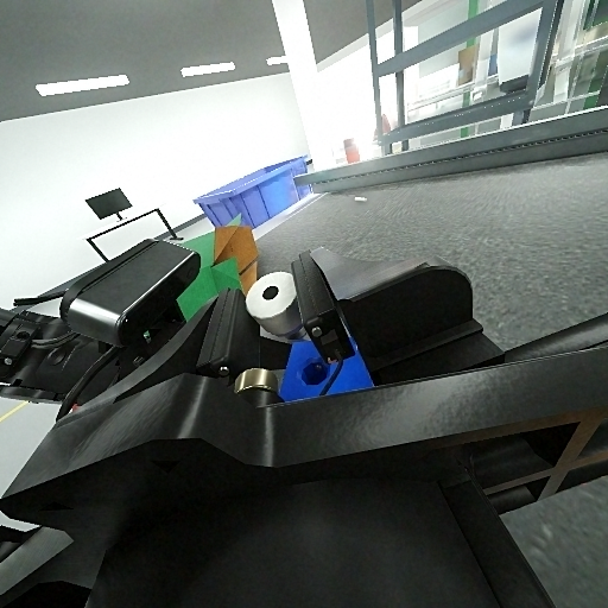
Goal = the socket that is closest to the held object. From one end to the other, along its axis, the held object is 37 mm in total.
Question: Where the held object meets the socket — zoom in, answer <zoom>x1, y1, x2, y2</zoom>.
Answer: <zoom>170, 180, 380, 390</zoom>
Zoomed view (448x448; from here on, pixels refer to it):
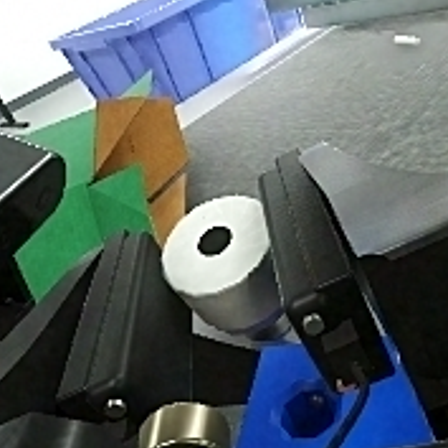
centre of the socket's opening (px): (305, 408)
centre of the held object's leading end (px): (273, 323)
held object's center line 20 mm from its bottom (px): (245, 283)
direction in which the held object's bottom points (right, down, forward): [0.32, 0.56, 0.77]
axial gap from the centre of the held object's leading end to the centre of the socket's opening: 33.1 mm
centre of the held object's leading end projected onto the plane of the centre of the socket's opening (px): (307, 401)
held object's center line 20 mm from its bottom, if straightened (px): (248, 265)

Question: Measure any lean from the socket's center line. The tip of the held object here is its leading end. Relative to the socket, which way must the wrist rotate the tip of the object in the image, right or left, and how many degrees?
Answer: Left, 7 degrees

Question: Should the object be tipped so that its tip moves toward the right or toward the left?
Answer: Its tip should move toward the left.

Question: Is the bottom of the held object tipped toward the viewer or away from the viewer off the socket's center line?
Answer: away

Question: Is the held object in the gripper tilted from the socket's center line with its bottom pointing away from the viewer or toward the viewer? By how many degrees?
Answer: 16° away

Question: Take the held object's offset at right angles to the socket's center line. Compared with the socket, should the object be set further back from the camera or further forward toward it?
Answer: Further forward

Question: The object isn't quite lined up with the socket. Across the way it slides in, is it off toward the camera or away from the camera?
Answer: away

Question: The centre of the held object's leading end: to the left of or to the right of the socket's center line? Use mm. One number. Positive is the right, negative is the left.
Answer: 1.5
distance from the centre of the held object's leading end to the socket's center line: 2.6 mm
